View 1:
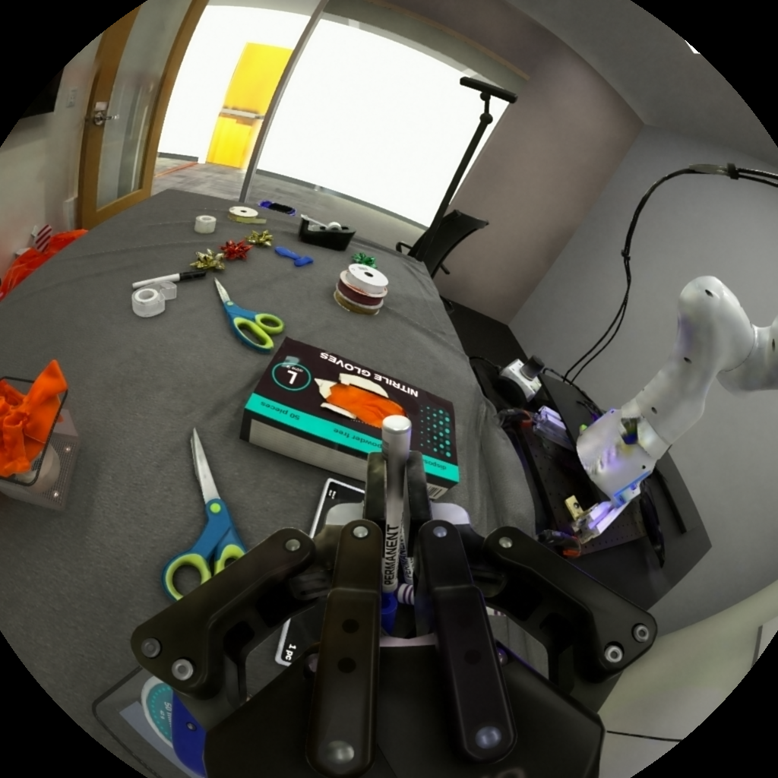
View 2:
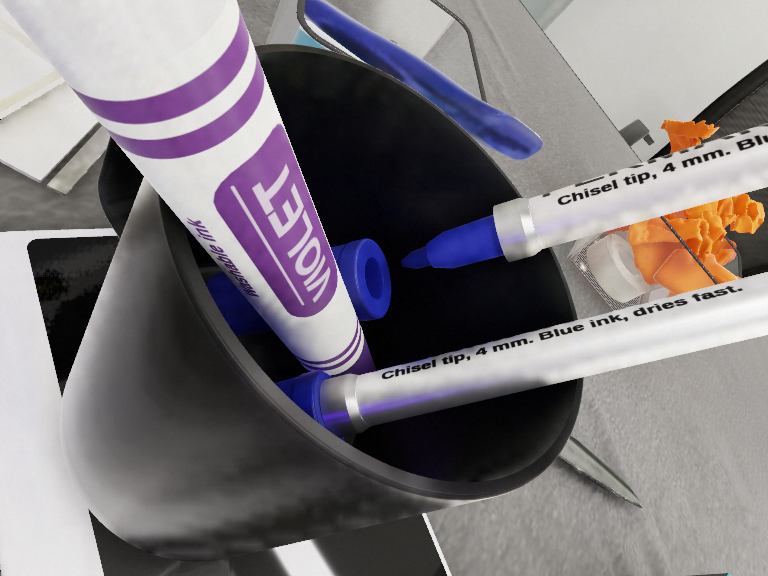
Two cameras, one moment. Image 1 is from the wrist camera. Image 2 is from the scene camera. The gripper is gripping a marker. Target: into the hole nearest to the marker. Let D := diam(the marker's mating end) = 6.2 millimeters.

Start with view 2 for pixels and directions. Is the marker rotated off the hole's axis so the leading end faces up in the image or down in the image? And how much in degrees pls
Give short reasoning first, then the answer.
Leading end at (402, 263)
50 mm back along its center line: (644, 193)
If it were straight, that would be at (650, 219)
The difference has a component of 26.6 px up in the image
At about 5.39 px/mm, that's 26.6 / 5.39 = 4.9 mm
Its tail end leans asin(4.9 / 50) = 6° that way, so its leading end points down in the image
Answer: 6° down
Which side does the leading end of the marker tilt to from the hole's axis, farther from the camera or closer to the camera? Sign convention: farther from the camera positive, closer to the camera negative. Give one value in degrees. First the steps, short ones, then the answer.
Leading end at (402, 263)
50 mm back along its center line: (644, 193)
If it were straight, that would be at (650, 219)
The difference has a component of 0.6 px farther from the camera
At about 0.54 px/mm, that's 0.6 / 0.54 = 1.1 mm
Its tail end leans asin(1.1 / 50) = 1° that way, so its leading end points closer to the camera
Answer: -1
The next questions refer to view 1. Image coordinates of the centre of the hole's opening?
(383, 602)
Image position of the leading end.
(386, 599)
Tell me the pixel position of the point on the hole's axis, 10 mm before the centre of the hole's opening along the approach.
(383, 595)
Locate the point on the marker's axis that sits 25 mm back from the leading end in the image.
(387, 582)
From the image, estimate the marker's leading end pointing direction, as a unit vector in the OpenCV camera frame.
[-0.03, 0.89, 0.45]
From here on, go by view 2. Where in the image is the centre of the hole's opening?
(374, 278)
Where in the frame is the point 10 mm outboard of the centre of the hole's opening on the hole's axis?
(414, 271)
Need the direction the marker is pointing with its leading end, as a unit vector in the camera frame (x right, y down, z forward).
[-0.89, 0.24, 0.39]
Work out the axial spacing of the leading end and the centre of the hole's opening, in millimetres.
8.1
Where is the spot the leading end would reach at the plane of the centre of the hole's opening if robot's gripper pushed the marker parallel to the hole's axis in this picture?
(370, 269)
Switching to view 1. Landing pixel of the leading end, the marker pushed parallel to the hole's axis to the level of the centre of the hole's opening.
(385, 605)
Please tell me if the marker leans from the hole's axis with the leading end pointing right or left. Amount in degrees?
1° right
